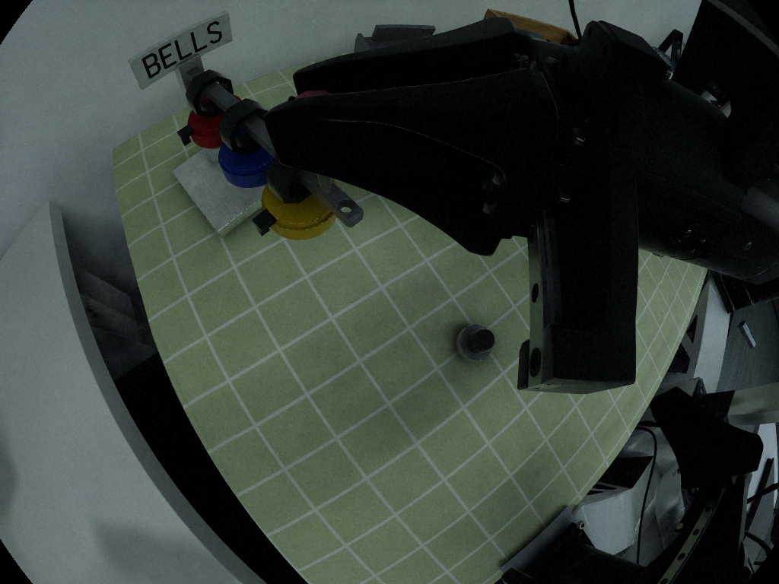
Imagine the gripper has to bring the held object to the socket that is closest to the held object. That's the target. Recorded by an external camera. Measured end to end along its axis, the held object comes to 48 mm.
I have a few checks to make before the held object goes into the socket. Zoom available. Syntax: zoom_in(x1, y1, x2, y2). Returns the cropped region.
zoom_in(290, 140, 390, 240)
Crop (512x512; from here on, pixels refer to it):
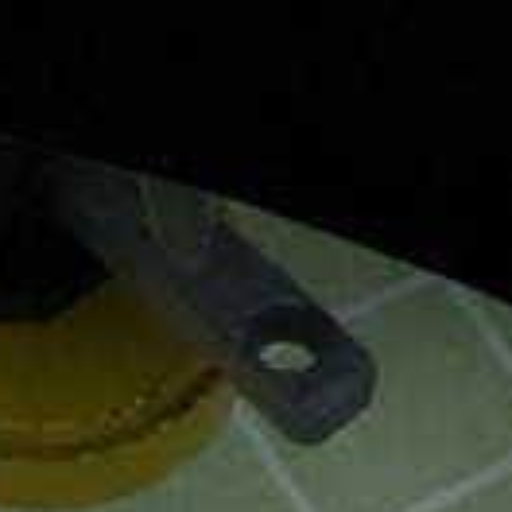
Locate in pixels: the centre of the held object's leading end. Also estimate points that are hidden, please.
[191, 263]
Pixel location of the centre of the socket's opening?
[289, 335]
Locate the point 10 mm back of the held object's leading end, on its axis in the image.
[177, 189]
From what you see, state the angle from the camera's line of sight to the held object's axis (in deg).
37°
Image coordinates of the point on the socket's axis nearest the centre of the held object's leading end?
[296, 277]
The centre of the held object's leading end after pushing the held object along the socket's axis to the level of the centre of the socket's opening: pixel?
[190, 322]
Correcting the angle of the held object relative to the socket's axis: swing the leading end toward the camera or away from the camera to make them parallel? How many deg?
Away, 1°
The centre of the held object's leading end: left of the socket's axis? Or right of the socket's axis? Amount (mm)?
Left, 8.9 mm
